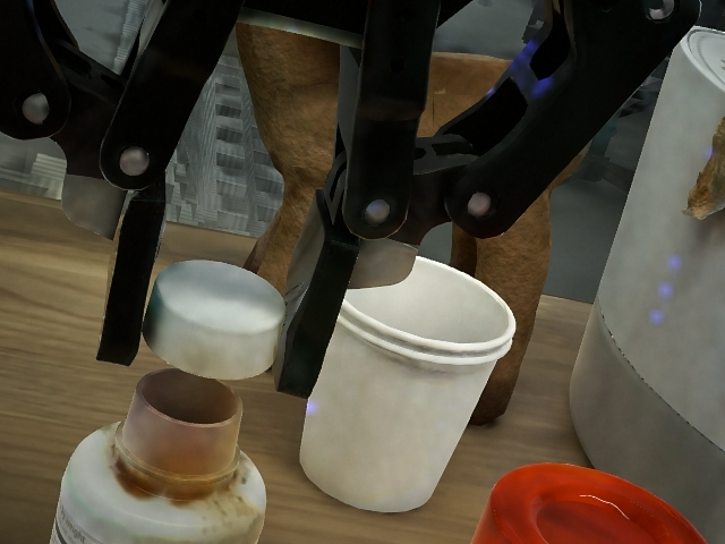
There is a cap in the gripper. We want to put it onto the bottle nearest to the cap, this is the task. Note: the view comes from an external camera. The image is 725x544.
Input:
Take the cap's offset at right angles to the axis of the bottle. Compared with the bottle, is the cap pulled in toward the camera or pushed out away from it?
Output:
Pulled in

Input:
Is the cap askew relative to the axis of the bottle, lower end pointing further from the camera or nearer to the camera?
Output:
further

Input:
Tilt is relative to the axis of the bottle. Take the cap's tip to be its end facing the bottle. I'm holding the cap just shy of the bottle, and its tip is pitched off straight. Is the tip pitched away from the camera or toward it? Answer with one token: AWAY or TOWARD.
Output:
AWAY
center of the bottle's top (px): (190, 396)
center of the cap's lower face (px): (208, 342)
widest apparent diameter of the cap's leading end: 137 px
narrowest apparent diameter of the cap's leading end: 70 px
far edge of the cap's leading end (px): (216, 309)
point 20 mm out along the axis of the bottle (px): (211, 310)
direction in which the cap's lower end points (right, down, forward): [-0.27, 0.86, 0.44]
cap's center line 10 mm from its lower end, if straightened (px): (219, 298)
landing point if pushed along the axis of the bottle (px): (194, 401)
